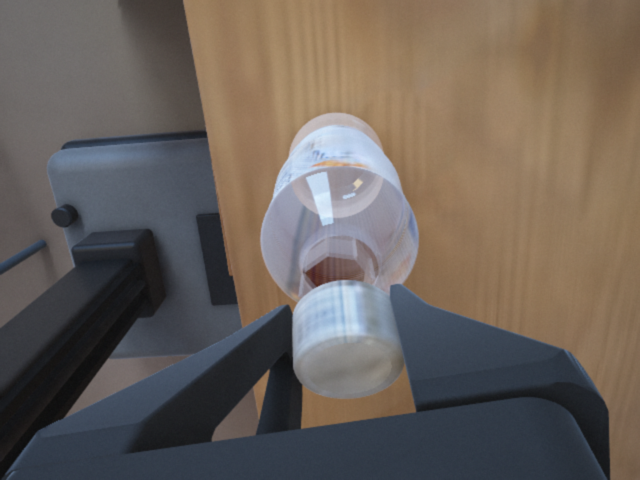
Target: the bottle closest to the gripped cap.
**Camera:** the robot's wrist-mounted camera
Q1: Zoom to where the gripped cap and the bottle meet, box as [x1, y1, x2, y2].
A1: [270, 210, 490, 430]
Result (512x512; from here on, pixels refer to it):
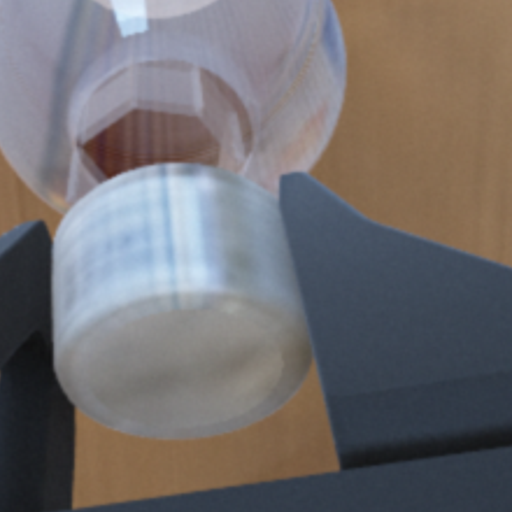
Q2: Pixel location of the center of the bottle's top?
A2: [154, 181]
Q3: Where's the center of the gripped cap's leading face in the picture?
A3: [172, 239]
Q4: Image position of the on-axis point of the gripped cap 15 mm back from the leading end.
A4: [182, 339]
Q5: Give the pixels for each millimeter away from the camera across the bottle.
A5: 6.9
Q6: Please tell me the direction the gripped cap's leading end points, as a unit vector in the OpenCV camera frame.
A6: [-0.03, -0.63, 0.77]
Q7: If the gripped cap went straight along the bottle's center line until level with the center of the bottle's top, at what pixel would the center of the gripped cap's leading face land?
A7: [170, 199]
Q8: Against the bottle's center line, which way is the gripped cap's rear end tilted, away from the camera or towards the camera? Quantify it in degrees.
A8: away, 18°
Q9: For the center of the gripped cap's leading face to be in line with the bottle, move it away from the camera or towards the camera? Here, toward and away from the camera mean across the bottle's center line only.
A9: towards
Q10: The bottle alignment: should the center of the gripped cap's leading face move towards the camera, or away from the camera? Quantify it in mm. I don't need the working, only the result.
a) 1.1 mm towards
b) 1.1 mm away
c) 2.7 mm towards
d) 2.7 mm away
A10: c
